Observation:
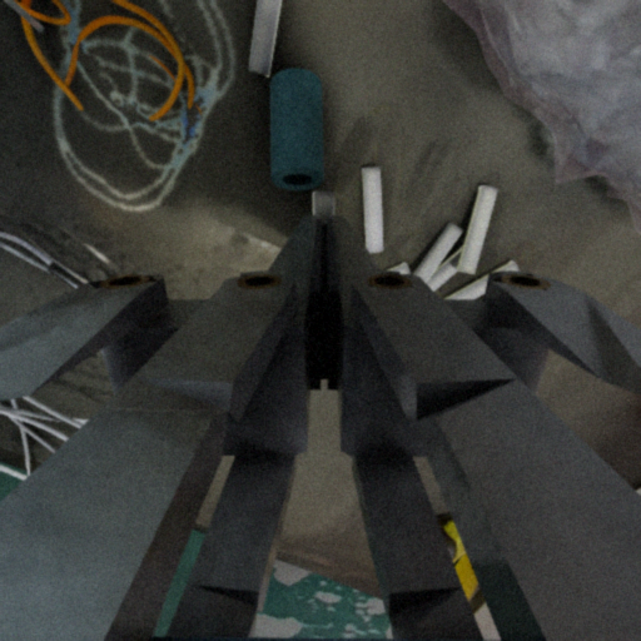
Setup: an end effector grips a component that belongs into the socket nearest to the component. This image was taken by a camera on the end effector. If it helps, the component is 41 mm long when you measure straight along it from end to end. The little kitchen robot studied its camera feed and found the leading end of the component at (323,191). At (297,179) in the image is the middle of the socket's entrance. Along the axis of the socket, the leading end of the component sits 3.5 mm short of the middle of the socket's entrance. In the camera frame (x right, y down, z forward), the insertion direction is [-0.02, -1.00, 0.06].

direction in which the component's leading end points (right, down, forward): [-0.01, -0.96, -0.28]
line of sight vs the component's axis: 87°
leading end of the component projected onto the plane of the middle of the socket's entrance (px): (323,181)
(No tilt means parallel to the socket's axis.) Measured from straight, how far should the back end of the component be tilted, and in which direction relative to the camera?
20°, toward the camera
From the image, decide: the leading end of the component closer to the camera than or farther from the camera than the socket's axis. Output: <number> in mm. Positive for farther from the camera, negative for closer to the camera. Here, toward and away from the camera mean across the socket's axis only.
1.5
